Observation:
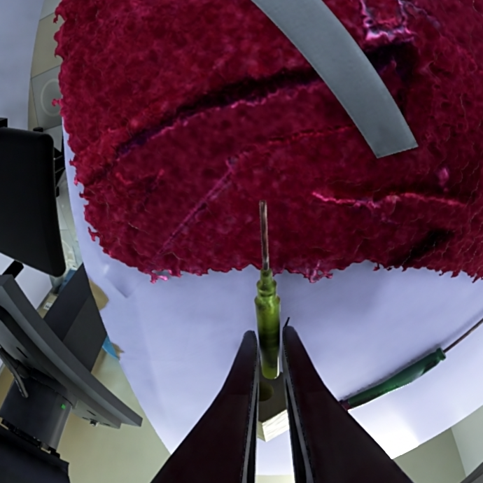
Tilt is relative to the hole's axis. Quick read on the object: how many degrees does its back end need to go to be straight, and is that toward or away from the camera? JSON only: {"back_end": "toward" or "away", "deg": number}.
{"back_end": "toward", "deg": 3}
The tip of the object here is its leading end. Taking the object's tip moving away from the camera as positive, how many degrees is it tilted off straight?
-3°
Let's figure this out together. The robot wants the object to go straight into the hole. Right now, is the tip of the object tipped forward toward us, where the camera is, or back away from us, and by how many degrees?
Forward toward us, 3 degrees.
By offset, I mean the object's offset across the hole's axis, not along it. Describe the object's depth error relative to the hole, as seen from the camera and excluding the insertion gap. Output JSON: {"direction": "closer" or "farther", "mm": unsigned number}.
{"direction": "farther", "mm": 3.4}
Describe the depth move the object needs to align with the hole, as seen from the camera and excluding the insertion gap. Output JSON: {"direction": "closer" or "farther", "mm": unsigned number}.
{"direction": "closer", "mm": 3.4}
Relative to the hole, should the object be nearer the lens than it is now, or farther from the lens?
Nearer
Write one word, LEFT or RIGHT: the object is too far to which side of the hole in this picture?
RIGHT
